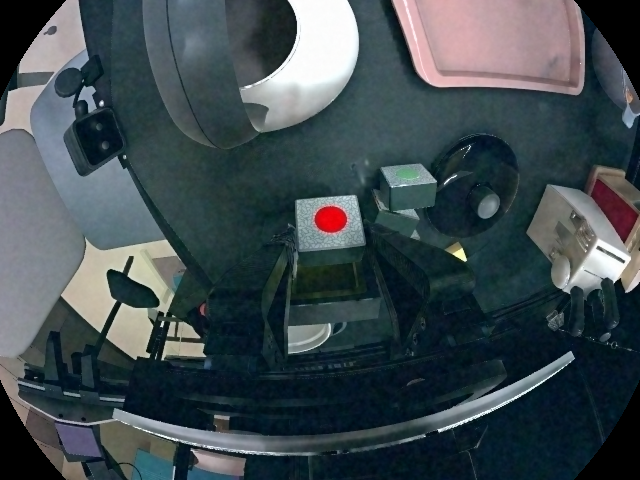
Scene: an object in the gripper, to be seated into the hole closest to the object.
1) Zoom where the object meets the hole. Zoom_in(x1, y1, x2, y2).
zoom_in(250, 150, 410, 310)
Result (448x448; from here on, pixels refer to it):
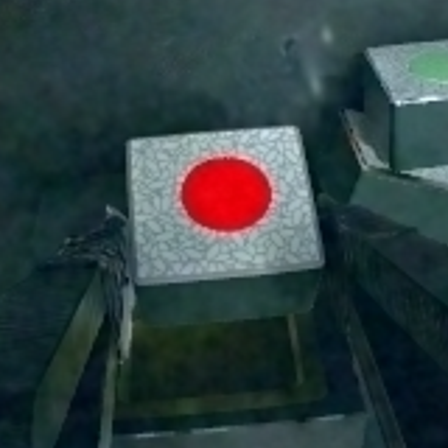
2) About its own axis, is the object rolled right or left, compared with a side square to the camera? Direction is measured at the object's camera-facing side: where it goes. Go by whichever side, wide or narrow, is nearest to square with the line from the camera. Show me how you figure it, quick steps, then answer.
Across its leading end, its midline runs from (136, 258) to (302, 245)
Square to the camera, that would run from (137, 248) to (303, 255)
So it's rolled about 8° right
So: Right
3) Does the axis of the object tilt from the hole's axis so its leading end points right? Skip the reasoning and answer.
No
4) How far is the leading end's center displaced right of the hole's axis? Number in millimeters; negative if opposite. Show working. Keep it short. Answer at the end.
Leading end at (220, 252), hole at (208, 329)
Gap along the axis ≈ 13.5 mm
Pushed straight in, it lands at (224, 295)
Its miss has a component of 19.1 px right
Scale that way ≈ 4.24 px/mm
Offset = 19.1 / 4.24 = 4.5 mm
So: +4.5
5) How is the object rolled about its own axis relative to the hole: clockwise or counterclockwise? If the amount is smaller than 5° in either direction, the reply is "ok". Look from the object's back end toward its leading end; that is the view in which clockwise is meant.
ok
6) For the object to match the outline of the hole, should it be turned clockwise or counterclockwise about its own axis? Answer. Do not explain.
Clockwise
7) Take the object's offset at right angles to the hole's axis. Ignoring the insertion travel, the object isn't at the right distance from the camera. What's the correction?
Bring it closer to the camera.
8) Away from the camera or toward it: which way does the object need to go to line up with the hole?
toward
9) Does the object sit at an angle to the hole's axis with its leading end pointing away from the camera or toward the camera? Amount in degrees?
Away, 19°
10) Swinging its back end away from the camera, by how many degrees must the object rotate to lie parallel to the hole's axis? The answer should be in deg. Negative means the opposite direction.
+19
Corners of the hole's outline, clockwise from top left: (124, 281), (284, 266), (308, 386), (117, 403)
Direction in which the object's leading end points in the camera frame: [0.01, 0.53, 0.85]
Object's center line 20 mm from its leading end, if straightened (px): (213, 179)
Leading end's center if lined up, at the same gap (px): (203, 286)
